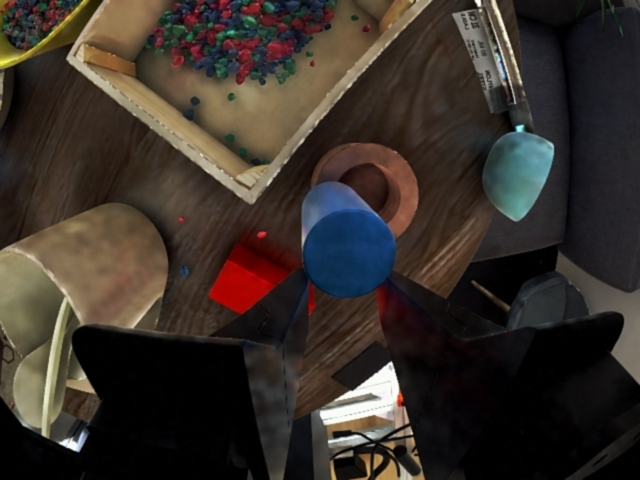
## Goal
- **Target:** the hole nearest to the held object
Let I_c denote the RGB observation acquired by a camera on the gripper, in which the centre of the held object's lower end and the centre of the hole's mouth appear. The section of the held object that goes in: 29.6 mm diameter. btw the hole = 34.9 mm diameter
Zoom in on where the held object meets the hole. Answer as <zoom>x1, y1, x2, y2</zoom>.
<zoom>210, 110, 440, 340</zoom>
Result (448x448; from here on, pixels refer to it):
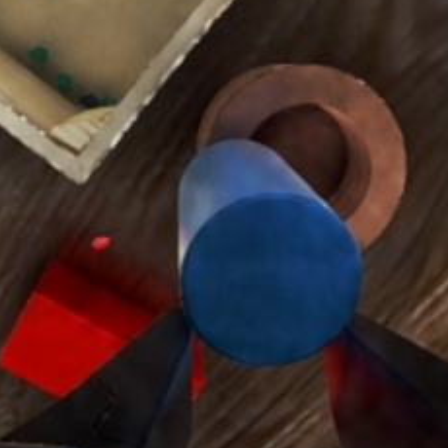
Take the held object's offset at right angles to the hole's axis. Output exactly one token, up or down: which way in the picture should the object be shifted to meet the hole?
up
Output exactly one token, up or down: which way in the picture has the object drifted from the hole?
down
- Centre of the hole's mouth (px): [307, 170]
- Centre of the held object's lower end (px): [237, 196]
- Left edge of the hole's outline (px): [240, 170]
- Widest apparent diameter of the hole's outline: 133 px
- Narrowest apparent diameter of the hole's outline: 129 px
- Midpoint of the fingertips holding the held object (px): [249, 334]
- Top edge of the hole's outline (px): [309, 103]
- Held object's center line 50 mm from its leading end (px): [265, 263]
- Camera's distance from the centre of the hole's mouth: 15.5 cm
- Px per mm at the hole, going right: 3.8
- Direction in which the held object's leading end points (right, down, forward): [-0.06, -0.32, 0.95]
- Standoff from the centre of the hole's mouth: 3.6 mm
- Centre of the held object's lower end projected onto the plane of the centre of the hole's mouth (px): [235, 193]
